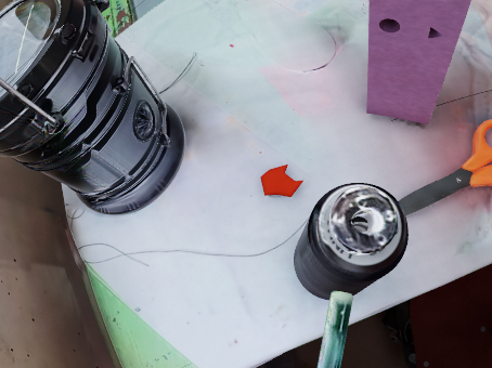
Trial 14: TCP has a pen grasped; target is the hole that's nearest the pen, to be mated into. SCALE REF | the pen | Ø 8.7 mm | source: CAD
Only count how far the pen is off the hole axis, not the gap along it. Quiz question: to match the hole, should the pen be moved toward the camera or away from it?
Away from it
